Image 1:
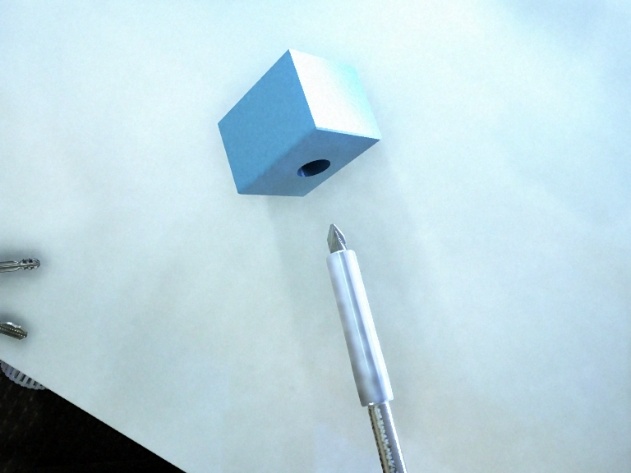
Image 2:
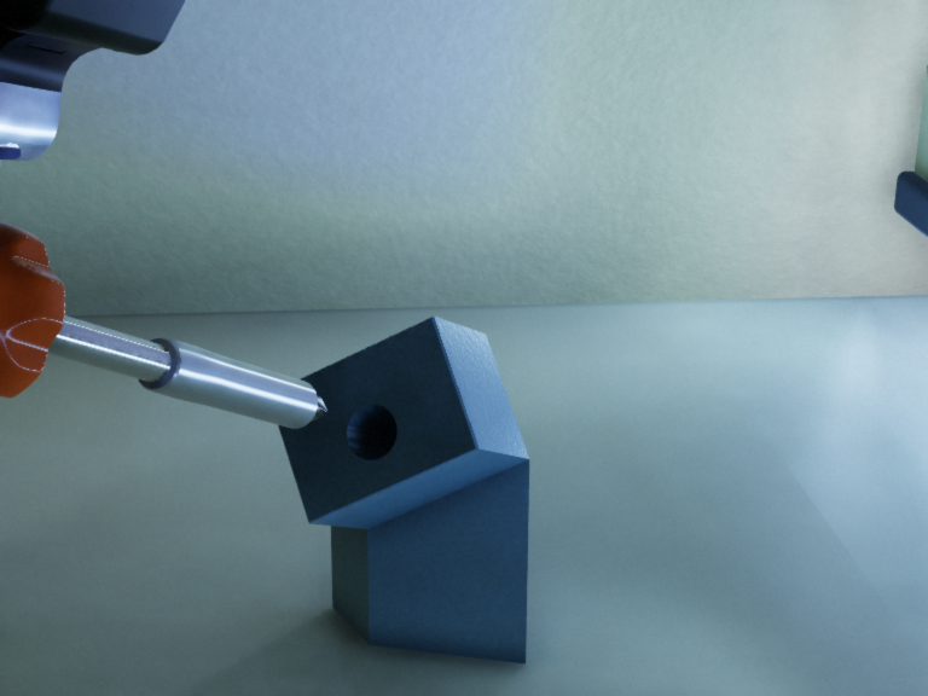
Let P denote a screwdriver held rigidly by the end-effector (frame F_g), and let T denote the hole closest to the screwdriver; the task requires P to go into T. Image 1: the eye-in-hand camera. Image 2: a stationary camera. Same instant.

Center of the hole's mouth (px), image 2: (371,432)
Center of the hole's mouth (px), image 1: (313,168)
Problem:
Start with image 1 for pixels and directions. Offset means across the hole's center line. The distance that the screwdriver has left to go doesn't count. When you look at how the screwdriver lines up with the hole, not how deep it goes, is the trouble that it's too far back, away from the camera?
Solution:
No
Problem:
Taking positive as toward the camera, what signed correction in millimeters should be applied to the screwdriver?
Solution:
-2 mm
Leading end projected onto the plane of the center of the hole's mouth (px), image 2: (373,422)
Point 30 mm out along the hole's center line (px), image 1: (340,246)
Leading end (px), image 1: (332,224)
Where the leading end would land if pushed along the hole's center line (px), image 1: (312,166)
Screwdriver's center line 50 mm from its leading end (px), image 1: (369,371)
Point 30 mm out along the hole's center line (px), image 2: (306,419)
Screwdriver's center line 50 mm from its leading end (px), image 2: (187,372)
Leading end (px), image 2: (326,413)
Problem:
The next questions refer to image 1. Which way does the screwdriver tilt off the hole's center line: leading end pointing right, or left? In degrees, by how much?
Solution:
Right, 4 deg
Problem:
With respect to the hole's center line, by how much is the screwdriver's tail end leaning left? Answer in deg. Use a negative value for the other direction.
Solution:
4
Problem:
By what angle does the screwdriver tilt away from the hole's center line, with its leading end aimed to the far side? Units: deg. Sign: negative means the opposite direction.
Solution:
2
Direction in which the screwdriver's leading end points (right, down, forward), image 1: [-0.22, -0.92, 0.31]
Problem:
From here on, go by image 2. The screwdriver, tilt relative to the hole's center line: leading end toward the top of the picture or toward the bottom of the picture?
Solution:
Down
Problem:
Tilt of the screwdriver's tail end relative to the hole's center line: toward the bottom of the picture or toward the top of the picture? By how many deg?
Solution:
Up, 2 deg
